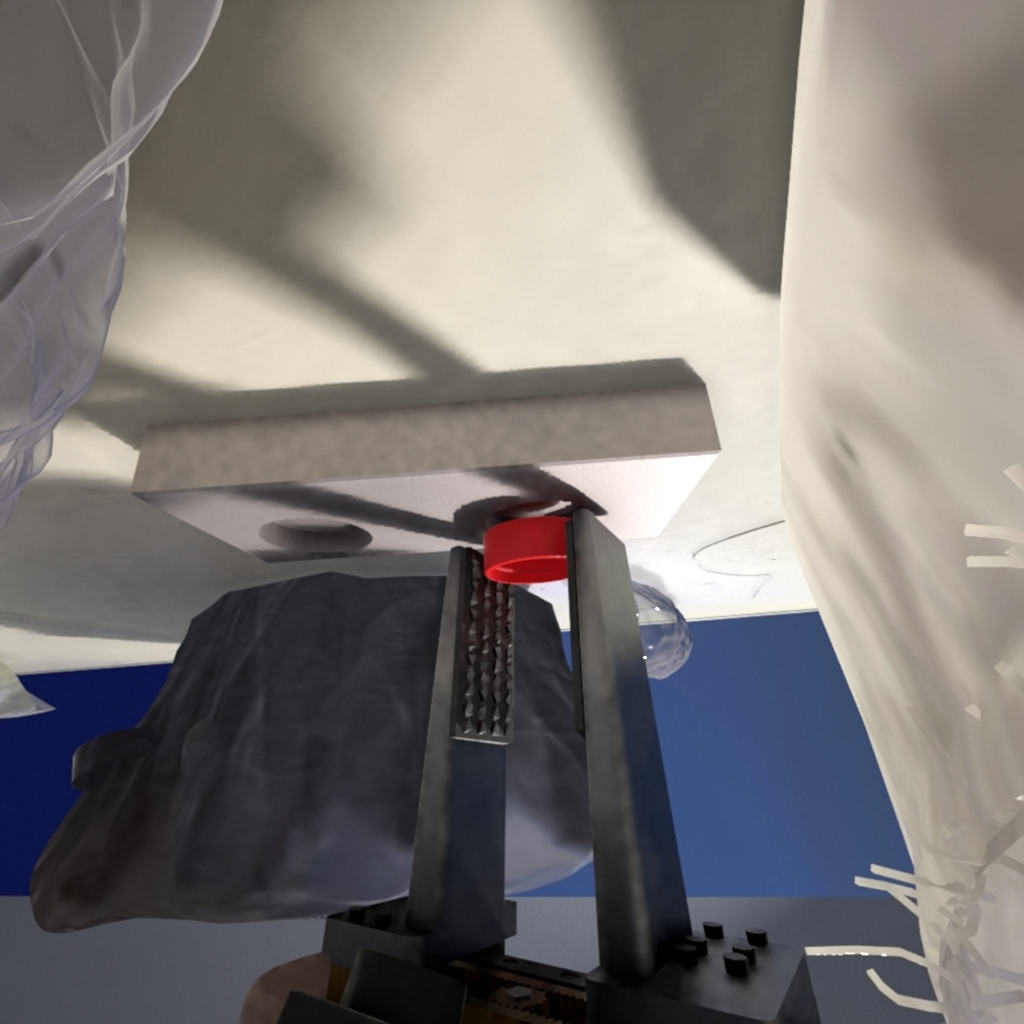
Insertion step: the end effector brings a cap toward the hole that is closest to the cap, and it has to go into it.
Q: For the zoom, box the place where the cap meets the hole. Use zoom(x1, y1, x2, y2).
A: zoom(440, 430, 680, 670)
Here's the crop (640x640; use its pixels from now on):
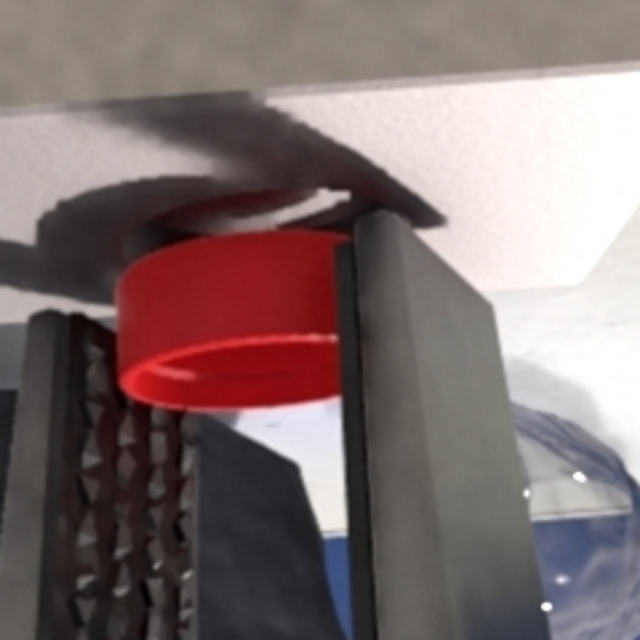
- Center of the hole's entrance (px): [265, 244]
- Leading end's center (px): [254, 275]
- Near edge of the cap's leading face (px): [249, 226]
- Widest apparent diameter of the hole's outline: 289 px
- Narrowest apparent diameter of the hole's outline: 97 px
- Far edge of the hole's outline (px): [268, 288]
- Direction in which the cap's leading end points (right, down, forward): [-0.06, -0.93, 0.36]
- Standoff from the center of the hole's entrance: 2.9 mm
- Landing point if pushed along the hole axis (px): [252, 250]
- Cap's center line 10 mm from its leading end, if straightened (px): [261, 364]
